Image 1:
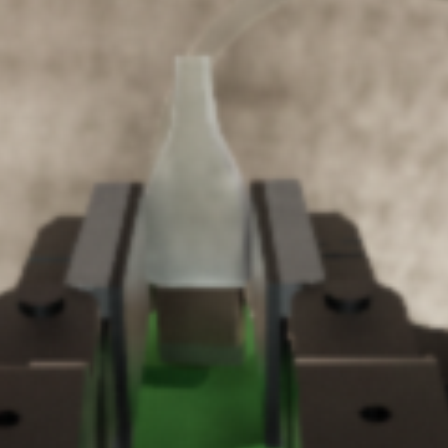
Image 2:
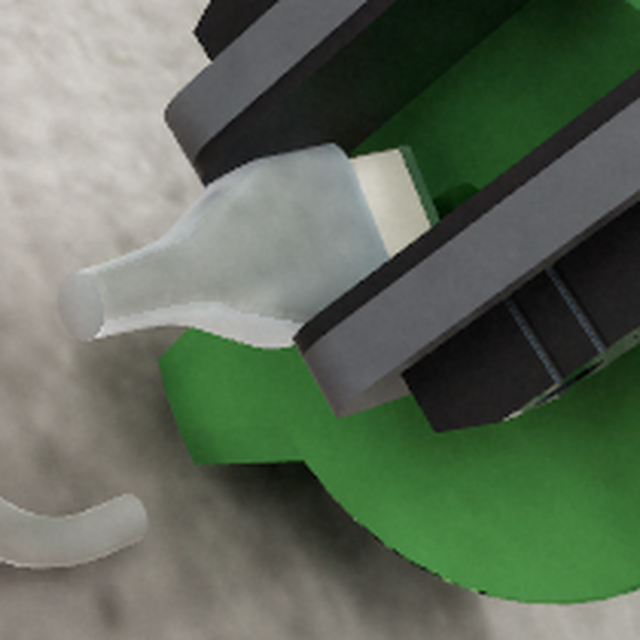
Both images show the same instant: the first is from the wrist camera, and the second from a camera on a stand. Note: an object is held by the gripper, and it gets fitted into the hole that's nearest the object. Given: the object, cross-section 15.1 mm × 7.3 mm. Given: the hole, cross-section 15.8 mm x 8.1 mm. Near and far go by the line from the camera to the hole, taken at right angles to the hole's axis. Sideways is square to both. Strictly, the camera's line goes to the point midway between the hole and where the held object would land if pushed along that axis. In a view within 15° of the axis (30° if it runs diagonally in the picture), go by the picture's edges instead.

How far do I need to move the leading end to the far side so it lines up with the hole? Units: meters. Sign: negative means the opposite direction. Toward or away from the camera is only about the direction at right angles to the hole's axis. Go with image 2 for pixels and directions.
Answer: -0.003
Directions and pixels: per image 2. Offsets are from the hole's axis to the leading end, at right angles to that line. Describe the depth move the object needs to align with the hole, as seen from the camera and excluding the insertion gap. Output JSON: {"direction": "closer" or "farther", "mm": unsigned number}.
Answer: {"direction": "closer", "mm": 3}
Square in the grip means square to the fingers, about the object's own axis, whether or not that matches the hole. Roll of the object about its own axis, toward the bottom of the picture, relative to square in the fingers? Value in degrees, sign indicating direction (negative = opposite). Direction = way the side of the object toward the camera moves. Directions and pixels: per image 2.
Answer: 14
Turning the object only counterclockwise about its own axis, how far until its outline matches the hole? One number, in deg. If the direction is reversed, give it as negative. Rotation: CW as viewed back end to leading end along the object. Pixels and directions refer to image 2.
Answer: 1
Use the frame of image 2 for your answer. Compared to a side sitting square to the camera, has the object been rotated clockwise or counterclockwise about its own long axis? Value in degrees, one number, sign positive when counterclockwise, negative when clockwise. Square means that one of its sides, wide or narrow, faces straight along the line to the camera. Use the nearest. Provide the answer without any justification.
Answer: 8
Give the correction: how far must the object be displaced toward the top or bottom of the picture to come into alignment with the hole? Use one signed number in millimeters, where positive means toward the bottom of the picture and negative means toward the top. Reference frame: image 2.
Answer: +7 mm
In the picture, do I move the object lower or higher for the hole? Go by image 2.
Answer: Move it lower in the picture.
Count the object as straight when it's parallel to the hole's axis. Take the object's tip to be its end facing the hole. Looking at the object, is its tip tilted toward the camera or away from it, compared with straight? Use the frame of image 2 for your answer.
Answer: toward
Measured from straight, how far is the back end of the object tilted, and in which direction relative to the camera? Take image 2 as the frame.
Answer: 2°, away from the camera
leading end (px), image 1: [202, 361]
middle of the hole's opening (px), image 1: [152, 376]
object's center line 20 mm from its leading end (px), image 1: [198, 226]
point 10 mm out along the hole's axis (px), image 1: [149, 311]
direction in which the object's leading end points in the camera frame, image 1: [0.03, 1.00, 0.03]
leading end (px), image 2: [422, 209]
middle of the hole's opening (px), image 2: [477, 271]
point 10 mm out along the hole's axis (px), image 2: [421, 290]
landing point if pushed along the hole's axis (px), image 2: [434, 206]
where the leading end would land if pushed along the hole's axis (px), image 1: [203, 375]
